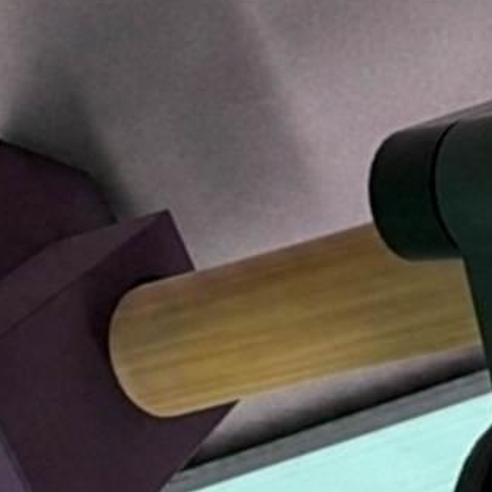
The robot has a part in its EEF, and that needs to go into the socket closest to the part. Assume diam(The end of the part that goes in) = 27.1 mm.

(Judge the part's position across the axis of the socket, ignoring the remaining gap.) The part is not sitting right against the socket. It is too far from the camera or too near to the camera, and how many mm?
Too near to the camera, by 14 mm.

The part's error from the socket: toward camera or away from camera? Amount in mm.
Toward camera, 14 mm.

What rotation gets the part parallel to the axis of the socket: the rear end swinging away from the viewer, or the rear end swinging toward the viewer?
away

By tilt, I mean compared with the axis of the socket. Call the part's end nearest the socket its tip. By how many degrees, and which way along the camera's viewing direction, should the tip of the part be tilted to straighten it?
3° toward the camera

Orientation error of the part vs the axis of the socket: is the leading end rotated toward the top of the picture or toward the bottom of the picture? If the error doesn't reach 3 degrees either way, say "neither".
neither
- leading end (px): [151, 351]
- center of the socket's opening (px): [161, 339]
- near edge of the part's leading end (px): [107, 362]
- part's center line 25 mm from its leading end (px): [248, 326]
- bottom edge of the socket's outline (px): [175, 404]
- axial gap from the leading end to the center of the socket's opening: 7 mm
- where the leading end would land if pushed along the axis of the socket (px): [124, 358]
